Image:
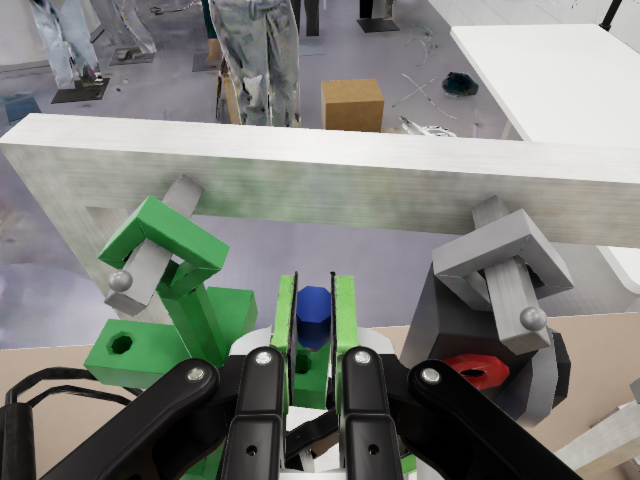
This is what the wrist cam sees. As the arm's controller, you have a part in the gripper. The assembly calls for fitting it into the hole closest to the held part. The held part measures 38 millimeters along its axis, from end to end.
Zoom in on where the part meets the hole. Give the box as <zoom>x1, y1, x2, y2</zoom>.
<zoom>250, 310, 350, 410</zoom>
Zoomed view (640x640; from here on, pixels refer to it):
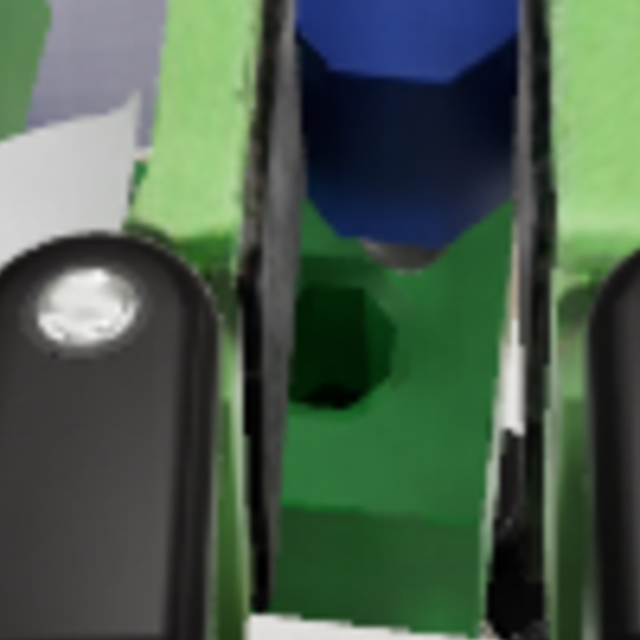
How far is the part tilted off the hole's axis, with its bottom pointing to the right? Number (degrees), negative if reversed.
-1
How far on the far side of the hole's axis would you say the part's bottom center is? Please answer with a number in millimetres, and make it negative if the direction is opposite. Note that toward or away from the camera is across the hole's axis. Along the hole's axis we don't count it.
+4
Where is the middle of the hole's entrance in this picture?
(328, 335)
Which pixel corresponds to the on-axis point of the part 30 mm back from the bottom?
(406, 28)
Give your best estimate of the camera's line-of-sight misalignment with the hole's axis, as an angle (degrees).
26 degrees
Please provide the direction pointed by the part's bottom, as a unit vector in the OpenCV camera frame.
[-0.01, 0.66, 0.75]
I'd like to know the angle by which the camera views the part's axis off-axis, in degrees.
26 degrees
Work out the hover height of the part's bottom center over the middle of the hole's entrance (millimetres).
3 mm
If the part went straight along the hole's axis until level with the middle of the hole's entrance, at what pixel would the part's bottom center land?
(406, 272)
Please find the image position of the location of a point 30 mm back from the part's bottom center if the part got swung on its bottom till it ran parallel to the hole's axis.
(397, 14)
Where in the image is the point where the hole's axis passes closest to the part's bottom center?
(326, 313)
